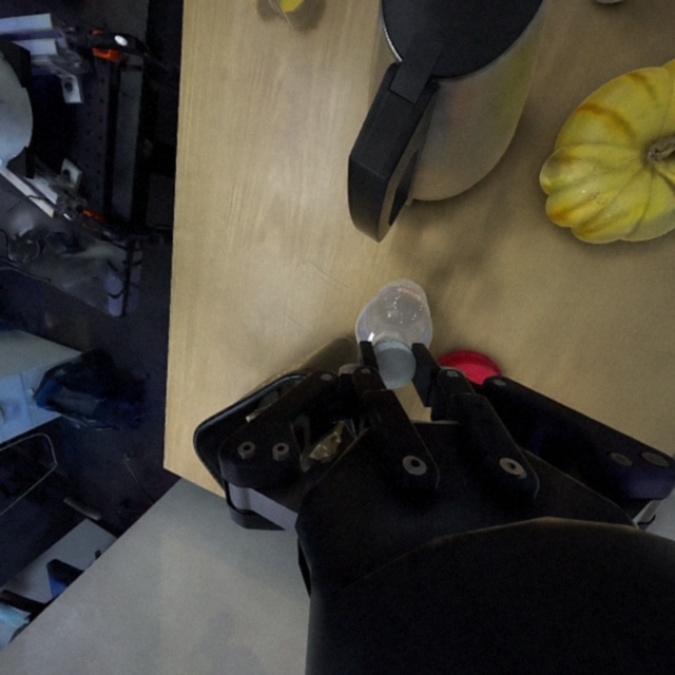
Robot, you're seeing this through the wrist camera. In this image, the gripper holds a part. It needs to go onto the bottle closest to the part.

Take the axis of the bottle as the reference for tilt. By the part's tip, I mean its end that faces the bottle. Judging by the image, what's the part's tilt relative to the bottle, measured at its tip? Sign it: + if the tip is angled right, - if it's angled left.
-15°

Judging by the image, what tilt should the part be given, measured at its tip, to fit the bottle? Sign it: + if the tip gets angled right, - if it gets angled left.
15°

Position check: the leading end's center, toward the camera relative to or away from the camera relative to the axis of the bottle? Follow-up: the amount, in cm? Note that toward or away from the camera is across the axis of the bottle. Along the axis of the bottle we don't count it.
toward, 0.1 cm

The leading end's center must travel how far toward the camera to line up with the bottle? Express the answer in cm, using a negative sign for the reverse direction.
-0.1
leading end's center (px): (389, 359)
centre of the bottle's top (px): (387, 349)
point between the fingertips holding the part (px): (389, 356)
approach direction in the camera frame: [0.26, -0.29, 0.92]
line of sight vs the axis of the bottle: 20 degrees
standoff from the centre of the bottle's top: 2.0 cm
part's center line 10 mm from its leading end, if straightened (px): (387, 365)
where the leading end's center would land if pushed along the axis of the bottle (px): (392, 348)
